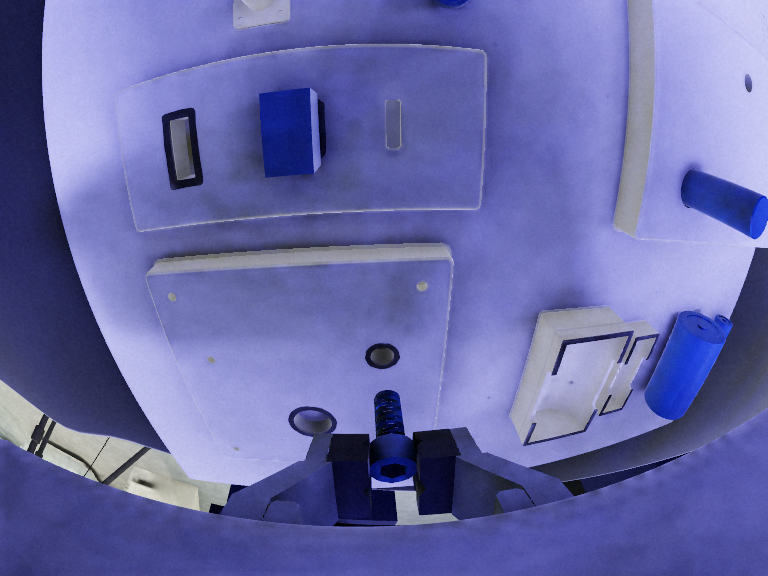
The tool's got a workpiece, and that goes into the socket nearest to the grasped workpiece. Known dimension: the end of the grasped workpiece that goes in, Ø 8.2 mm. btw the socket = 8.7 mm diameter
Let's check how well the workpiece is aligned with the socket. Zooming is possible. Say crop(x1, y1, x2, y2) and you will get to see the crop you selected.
crop(280, 300, 480, 500)
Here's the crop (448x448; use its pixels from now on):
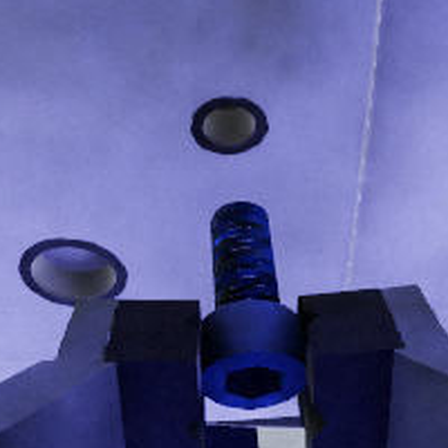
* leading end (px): [239, 219]
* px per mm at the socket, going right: 6.0
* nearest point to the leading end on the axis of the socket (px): [239, 227]
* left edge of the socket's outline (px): [202, 129]
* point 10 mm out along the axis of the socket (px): [233, 167]
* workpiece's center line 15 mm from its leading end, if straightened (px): [247, 302]
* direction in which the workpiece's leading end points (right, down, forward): [-0.05, -0.43, 0.90]
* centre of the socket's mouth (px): [229, 126]
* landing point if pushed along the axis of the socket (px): [229, 118]
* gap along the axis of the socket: 23.0 mm

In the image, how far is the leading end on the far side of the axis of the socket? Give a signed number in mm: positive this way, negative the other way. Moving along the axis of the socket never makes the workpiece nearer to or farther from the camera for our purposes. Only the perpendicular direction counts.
-1.8
